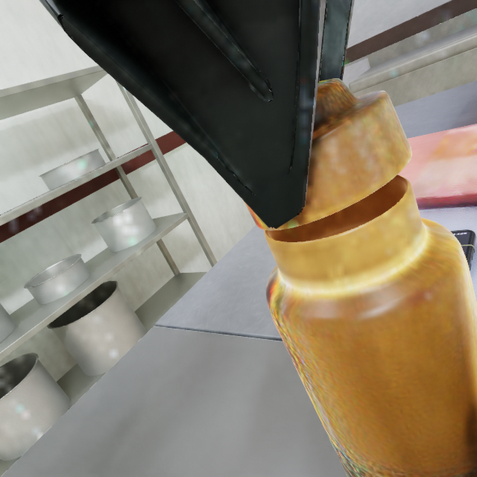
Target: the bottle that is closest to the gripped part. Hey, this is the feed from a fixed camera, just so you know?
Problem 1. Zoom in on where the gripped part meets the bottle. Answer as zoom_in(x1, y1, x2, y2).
zoom_in(190, 100, 460, 370)
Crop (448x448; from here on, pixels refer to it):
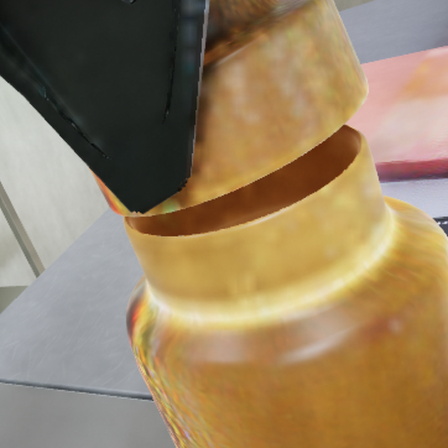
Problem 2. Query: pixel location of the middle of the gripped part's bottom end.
(229, 145)
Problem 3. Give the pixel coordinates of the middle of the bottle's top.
(234, 174)
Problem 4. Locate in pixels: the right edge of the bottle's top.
(362, 128)
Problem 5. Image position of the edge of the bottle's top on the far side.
(223, 140)
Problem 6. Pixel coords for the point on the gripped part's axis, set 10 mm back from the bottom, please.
(209, 103)
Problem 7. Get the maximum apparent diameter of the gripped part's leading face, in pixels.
286
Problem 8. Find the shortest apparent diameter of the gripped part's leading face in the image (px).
75
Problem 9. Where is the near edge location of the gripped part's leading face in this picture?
(244, 188)
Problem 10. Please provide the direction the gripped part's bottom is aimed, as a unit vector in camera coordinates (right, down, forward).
[0.48, 0.83, 0.27]
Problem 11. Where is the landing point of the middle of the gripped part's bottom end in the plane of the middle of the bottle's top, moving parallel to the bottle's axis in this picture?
(236, 165)
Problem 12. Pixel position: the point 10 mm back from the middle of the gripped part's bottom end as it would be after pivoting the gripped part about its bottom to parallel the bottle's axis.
(213, 102)
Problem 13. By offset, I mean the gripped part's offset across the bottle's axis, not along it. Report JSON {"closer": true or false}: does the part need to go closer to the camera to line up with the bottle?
{"closer": true}
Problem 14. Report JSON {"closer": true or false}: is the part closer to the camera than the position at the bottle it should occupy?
{"closer": false}
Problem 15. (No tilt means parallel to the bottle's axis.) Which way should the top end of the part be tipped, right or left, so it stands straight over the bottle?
It should be tipped right.
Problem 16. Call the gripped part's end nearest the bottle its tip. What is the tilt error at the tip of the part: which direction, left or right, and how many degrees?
Right, 5.6°
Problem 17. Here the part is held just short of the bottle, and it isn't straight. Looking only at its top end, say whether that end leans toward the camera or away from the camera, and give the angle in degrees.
Away from the camera, 2.2°
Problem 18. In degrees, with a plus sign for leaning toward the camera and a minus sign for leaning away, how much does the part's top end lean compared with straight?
-2.2°
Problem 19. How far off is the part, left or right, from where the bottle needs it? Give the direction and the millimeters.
1 mm right
